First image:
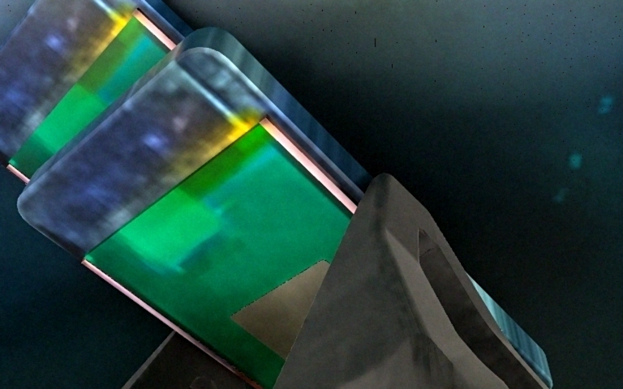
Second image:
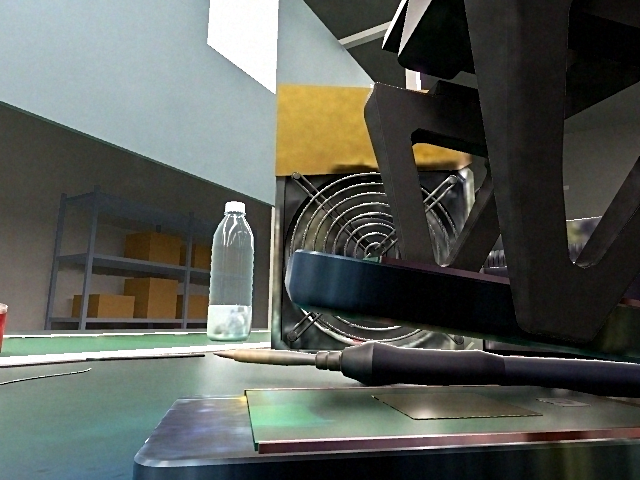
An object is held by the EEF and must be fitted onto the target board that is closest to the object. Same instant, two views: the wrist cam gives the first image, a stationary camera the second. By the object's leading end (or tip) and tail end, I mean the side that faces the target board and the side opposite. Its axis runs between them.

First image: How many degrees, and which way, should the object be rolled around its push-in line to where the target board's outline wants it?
5° counterclockwise.
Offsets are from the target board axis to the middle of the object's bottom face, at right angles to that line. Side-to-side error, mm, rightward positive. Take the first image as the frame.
26 mm
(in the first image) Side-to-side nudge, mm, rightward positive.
-26 mm
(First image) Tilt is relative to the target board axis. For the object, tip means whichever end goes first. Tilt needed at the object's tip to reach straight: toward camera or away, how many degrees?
Away, 10°
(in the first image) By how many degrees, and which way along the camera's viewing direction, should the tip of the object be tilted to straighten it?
10° away from the camera
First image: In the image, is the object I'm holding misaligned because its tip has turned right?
No
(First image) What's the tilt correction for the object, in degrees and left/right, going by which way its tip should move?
3° right
